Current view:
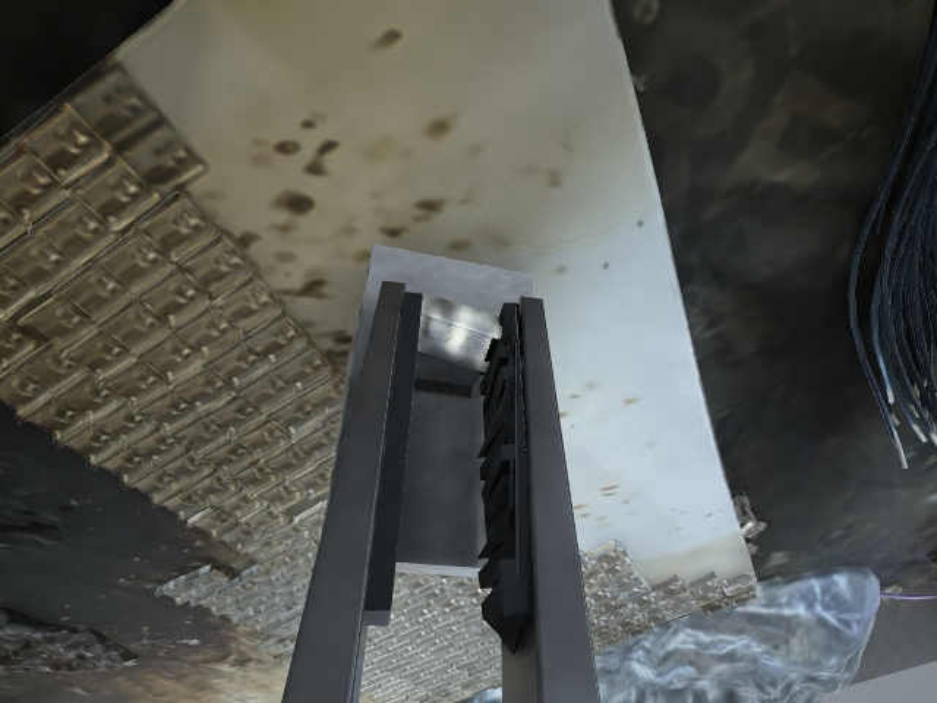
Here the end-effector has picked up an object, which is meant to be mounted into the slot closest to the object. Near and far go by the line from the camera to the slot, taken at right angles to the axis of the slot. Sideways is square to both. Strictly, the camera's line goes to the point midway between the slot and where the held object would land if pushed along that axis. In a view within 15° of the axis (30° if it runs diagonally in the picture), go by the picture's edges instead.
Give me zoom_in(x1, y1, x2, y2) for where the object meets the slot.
zoom_in(350, 280, 500, 430)
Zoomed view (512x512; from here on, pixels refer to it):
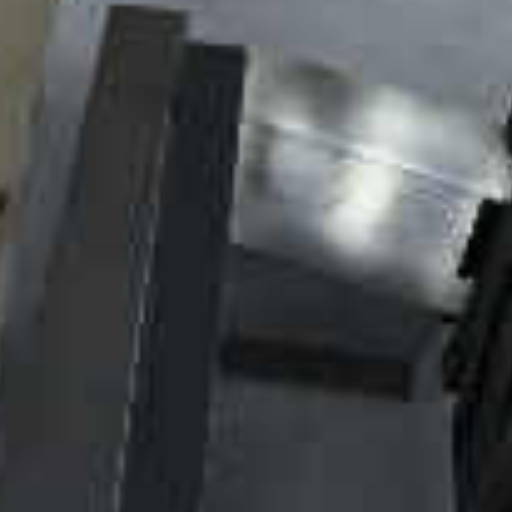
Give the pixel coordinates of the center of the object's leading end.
(344, 249)
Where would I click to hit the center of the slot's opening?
(307, 339)
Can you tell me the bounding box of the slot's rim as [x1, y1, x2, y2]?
[159, 273, 445, 406]
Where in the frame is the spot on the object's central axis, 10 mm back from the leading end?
(366, 144)
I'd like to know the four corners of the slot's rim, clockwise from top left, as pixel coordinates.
(171, 273), (445, 313), (442, 406), (159, 367)
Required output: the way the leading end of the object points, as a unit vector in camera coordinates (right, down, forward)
[-0.14, 0.54, 0.83]
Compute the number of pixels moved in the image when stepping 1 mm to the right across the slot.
16.2
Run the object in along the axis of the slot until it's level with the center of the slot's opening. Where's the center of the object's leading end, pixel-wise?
(307, 328)
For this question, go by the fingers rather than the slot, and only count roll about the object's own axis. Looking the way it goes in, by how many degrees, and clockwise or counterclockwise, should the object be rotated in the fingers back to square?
It should be rotated 15° counterclockwise back to square.
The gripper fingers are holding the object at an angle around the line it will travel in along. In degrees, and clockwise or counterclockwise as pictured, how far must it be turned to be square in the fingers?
15 degrees, counterclockwise
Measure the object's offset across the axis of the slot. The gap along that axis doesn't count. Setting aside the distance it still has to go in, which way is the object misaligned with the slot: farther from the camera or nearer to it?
Farther
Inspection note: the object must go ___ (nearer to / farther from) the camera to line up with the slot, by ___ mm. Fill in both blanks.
Nearer to, 1 mm
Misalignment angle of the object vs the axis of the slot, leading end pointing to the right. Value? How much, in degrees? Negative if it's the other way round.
7
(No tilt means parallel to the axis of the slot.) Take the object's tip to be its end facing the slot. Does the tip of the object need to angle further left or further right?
Further left
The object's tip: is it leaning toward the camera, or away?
toward
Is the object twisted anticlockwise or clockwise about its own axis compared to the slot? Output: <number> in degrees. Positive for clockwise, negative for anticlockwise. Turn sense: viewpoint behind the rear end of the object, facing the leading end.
15
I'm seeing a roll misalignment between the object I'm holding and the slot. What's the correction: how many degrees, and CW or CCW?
15° CCW
